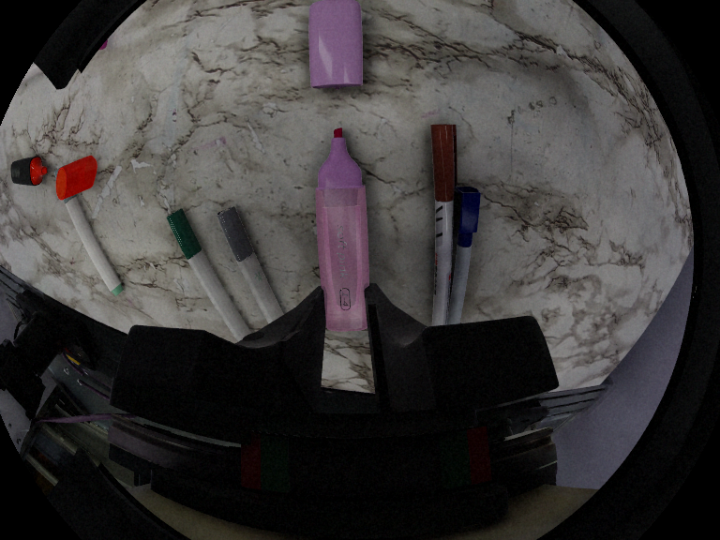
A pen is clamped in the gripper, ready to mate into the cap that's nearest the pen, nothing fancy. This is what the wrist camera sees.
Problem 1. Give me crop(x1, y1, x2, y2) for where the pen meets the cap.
crop(270, 80, 400, 210)
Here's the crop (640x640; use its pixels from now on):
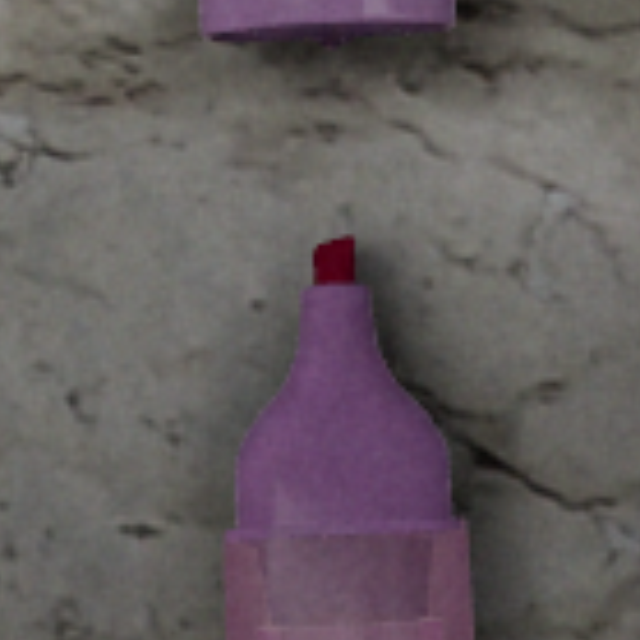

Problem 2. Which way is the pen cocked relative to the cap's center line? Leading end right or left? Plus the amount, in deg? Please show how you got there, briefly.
Leading end at (333, 235)
30 mm back along its center line: (345, 521)
If it were straight, that would be at (345, 511)
The difference has a component of 0.5 px left
At about 9.57 px/mm, that's 0.5 / 9.57 = 0.1 mm
Its tail end leans asin(0.1 / 30) = 0° that way
So: 0°

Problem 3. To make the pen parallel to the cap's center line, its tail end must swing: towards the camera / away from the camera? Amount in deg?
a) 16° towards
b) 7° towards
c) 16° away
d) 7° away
c
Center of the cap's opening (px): (329, 30)
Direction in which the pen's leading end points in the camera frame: [-0.04, -0.95, -0.30]
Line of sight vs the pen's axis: 77°
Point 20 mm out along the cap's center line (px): (335, 228)
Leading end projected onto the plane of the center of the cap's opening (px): (327, 36)
